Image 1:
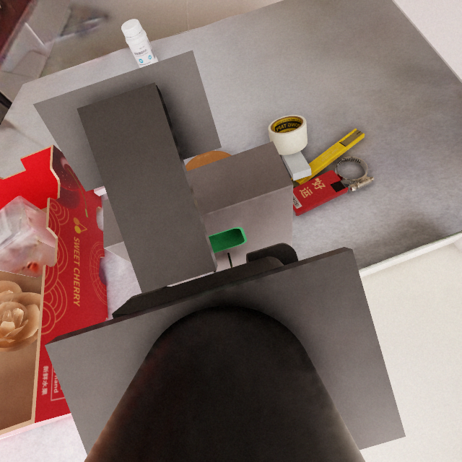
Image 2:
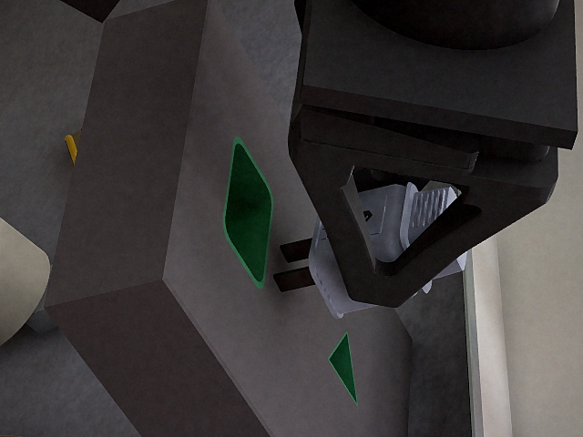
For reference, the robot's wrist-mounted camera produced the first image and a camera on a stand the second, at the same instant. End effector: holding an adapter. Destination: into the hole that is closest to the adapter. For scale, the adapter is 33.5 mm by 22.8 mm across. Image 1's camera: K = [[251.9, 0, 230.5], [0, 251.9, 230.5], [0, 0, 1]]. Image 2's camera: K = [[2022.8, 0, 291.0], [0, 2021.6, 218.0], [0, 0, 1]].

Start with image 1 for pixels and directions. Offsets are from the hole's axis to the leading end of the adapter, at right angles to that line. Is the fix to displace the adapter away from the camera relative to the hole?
No
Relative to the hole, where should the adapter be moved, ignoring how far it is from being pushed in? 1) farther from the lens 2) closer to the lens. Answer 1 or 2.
2
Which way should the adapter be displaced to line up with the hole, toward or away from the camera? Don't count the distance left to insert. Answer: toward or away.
toward
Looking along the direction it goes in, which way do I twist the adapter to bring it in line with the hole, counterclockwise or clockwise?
Twist it 8° counterclockwise.
